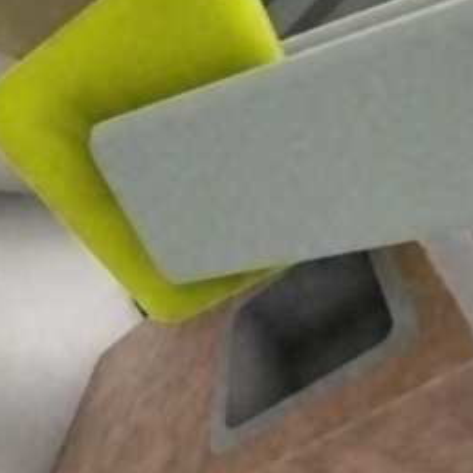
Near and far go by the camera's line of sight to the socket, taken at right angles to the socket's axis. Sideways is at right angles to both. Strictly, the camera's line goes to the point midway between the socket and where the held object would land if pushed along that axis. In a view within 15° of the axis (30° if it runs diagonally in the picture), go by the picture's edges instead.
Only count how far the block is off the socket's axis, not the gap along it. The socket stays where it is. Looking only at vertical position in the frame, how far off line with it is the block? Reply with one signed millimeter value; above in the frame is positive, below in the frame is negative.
+5 mm
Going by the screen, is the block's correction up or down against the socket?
The correction is down on the screen.
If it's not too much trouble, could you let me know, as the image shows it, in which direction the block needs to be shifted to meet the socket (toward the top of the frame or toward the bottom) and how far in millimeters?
Toward the bottom of the frame, 5 mm
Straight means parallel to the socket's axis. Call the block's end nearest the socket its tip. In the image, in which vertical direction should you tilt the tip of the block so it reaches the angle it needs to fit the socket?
Up
